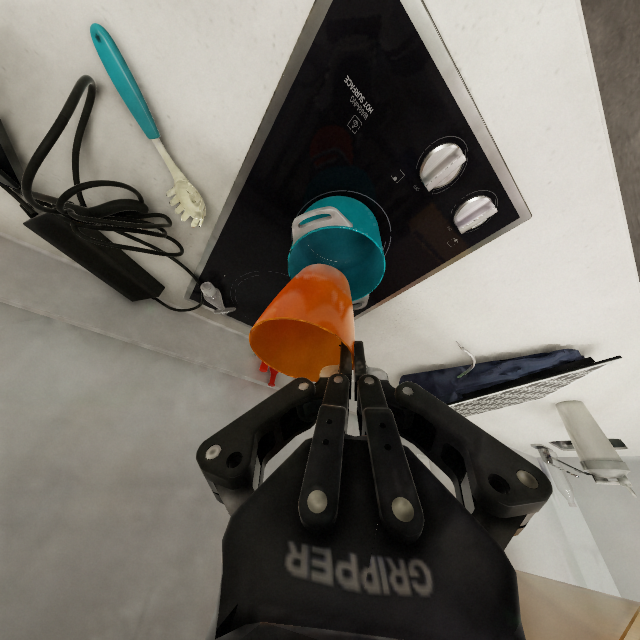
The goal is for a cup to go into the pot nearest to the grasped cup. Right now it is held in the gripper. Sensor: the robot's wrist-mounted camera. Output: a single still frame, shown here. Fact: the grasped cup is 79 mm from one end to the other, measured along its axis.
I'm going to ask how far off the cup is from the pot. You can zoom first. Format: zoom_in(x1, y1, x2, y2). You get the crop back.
zoom_in(160, 130, 470, 440)
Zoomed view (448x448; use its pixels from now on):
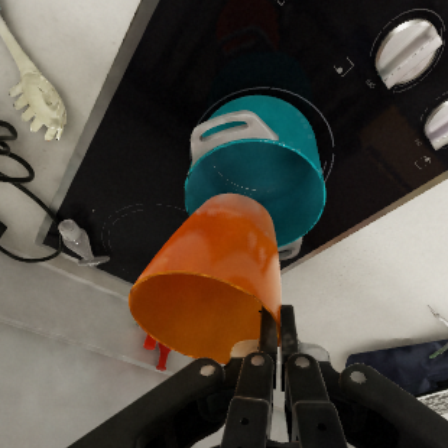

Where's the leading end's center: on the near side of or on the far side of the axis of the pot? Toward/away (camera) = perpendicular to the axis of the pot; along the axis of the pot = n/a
near side

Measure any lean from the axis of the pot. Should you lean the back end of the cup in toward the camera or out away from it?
away

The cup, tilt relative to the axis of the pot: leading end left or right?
right

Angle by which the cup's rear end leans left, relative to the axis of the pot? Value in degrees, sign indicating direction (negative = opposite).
8

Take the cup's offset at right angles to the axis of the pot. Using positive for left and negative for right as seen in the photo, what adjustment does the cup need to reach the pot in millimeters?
-11.5 mm

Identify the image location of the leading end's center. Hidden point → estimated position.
[235, 225]

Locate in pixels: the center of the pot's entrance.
[253, 204]

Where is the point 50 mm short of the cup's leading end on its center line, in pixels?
[216, 282]

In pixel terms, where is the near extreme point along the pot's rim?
[259, 141]

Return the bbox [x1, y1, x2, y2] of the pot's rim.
[185, 142, 323, 249]

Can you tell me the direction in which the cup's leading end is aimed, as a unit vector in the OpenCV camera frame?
[0.22, -0.73, 0.65]

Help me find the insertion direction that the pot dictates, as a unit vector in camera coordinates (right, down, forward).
[0.08, -0.80, 0.59]

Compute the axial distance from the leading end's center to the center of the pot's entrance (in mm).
50.1 mm

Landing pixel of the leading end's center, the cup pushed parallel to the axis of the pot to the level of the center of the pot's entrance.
[240, 178]
